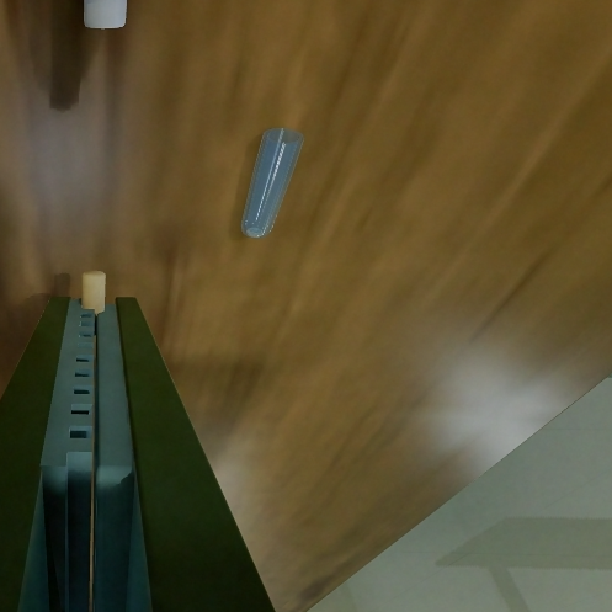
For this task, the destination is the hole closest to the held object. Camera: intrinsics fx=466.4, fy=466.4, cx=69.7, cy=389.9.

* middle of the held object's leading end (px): (93, 272)
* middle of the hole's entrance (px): (104, 25)
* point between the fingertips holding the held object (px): (91, 365)
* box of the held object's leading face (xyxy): [81, 270, 105, 275]
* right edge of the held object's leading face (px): (105, 272)
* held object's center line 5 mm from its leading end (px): (93, 305)
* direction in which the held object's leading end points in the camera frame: [-0.01, -0.89, -0.46]
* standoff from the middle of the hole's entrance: 29.7 mm
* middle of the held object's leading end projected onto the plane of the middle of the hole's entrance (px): (96, 24)
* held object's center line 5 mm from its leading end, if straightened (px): (93, 300)
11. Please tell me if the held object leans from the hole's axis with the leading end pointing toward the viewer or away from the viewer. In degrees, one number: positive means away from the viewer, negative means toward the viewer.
18
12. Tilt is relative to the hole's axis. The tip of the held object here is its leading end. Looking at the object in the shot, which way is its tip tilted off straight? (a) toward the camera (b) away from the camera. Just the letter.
b
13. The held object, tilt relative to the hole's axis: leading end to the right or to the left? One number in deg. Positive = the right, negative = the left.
0
